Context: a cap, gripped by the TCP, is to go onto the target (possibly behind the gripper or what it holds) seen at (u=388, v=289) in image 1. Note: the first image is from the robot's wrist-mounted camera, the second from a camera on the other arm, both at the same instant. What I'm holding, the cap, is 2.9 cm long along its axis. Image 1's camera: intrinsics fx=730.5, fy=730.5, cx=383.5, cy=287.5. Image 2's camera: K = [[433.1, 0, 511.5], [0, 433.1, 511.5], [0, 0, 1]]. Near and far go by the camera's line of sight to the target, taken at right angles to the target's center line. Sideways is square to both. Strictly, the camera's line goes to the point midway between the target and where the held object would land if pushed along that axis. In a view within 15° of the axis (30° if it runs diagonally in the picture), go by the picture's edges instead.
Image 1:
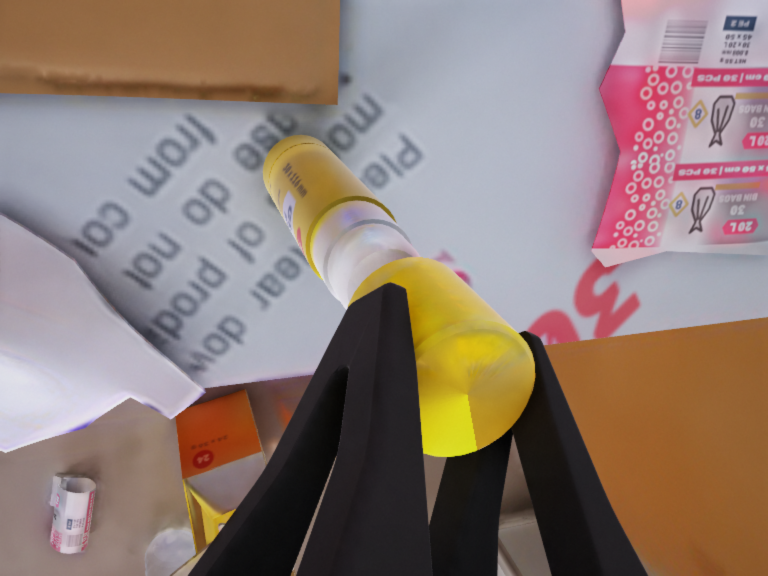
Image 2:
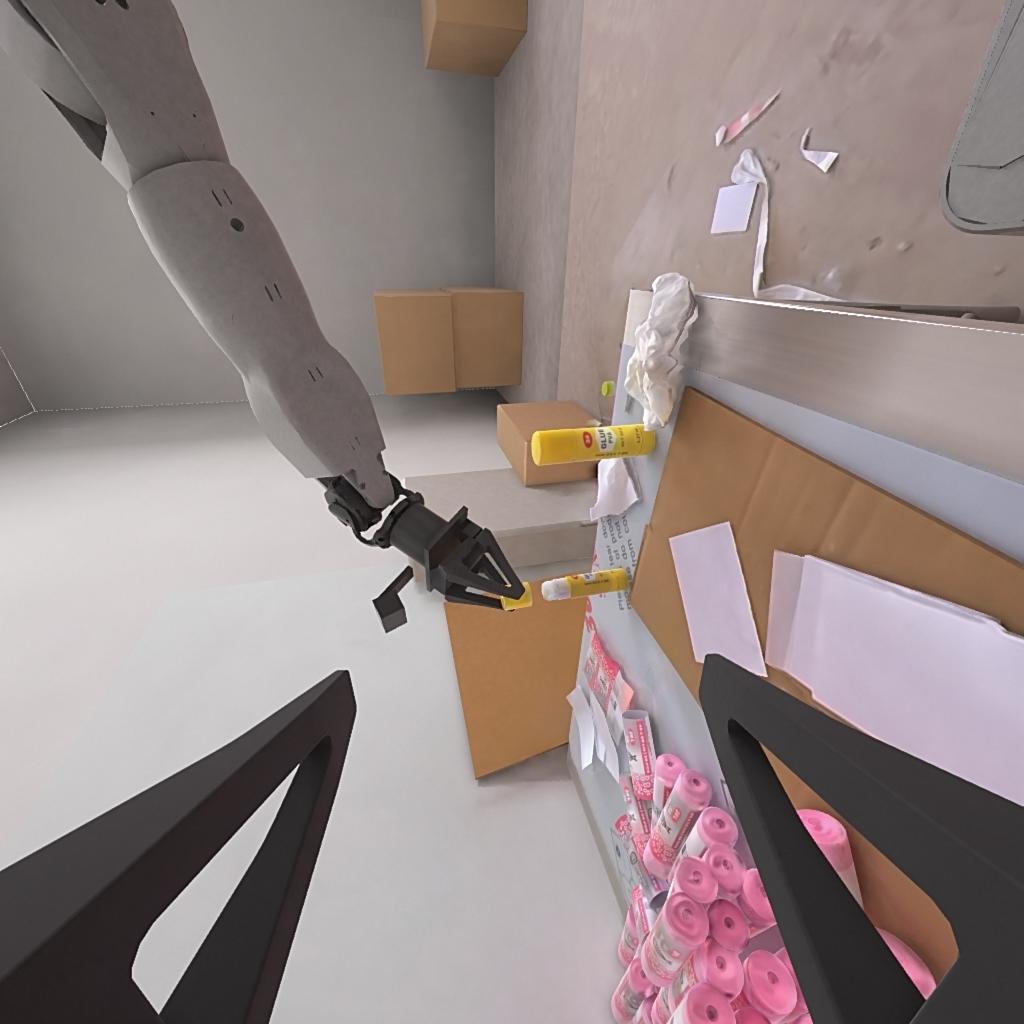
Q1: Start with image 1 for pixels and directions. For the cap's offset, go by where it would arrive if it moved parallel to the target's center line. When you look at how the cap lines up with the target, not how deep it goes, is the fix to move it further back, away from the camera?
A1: Yes
